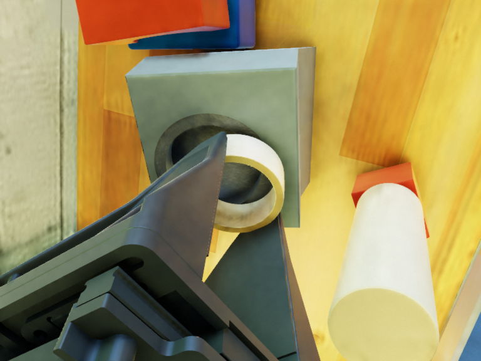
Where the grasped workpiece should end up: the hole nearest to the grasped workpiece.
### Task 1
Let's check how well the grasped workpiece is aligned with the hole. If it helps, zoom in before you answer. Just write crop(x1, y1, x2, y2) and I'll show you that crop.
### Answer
crop(80, 70, 340, 330)
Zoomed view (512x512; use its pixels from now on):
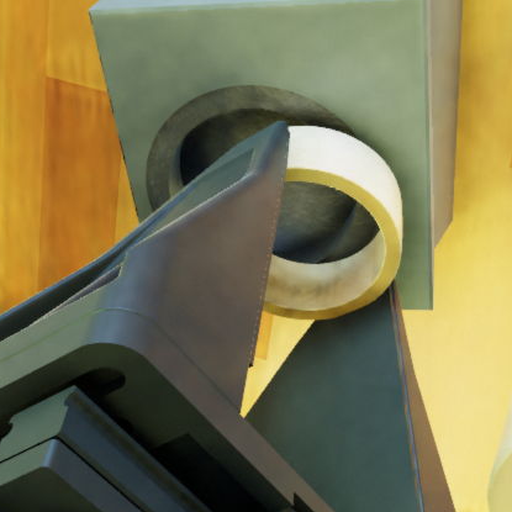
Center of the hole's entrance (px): (261, 195)
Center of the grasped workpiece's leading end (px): (308, 204)
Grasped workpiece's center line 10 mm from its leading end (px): (304, 233)
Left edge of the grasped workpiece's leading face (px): (218, 180)
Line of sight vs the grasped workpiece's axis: 37°

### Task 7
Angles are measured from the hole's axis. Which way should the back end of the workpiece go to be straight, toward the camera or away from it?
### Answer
Toward the camera, by 4°.

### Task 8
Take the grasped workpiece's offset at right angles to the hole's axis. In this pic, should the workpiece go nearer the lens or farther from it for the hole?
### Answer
Farther

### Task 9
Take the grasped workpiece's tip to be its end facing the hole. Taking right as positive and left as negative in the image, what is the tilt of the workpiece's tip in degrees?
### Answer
-4°
